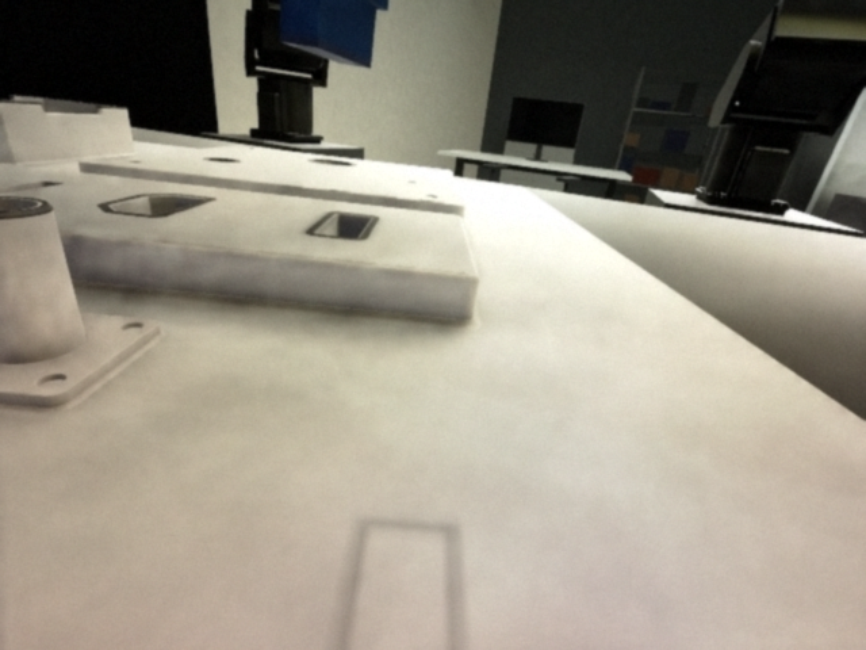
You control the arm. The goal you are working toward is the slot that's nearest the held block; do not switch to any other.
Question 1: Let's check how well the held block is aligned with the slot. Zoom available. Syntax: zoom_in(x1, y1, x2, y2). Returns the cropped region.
zoom_in(200, 0, 530, 330)
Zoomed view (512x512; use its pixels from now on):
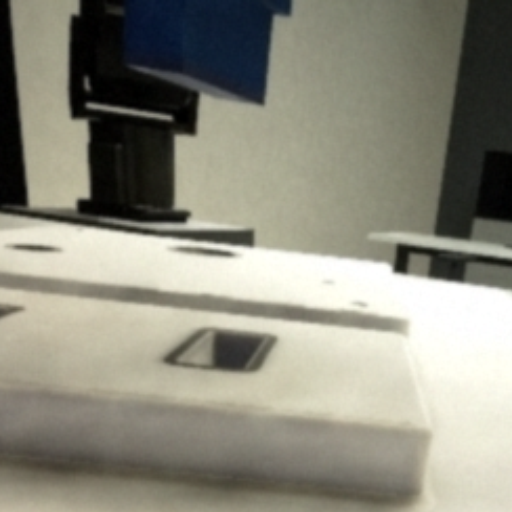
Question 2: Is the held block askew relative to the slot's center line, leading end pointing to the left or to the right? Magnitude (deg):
Left, 4 degrees
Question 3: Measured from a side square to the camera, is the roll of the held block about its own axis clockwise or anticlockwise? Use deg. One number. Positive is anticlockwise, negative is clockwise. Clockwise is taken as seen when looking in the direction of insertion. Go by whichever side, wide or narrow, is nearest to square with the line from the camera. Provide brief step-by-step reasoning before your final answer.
Across its leading end, its midline runs from [174, 82] to [227, 91]
Square to the camera, that would run from [169, 80] to [231, 94]
So it's rolled about 31° clockwise
So: -31
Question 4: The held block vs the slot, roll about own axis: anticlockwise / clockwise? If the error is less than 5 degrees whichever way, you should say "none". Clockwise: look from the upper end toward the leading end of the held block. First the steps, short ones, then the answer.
Across its leading end, its midline runs from [174, 82] to [227, 91]
Matched to the slot, that would run from [170, 81] to [231, 93]
So it's rolled about 18° clockwise
So: Clockwise
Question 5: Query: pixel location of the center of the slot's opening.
[226, 347]
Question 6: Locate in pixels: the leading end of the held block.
[200, 87]
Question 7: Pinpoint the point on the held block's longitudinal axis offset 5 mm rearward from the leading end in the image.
[204, 33]
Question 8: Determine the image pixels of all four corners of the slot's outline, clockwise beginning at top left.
[177, 361], [212, 330], [265, 336], [243, 368]
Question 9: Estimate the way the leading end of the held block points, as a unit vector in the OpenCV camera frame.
[-0.17, 0.89, 0.42]
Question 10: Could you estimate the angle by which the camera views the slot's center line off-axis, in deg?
77 degrees
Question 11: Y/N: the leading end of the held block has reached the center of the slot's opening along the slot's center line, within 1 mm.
No
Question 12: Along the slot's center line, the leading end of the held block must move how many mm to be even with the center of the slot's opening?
28.4 mm
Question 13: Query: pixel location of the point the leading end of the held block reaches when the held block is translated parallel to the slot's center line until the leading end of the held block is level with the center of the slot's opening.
[198, 346]
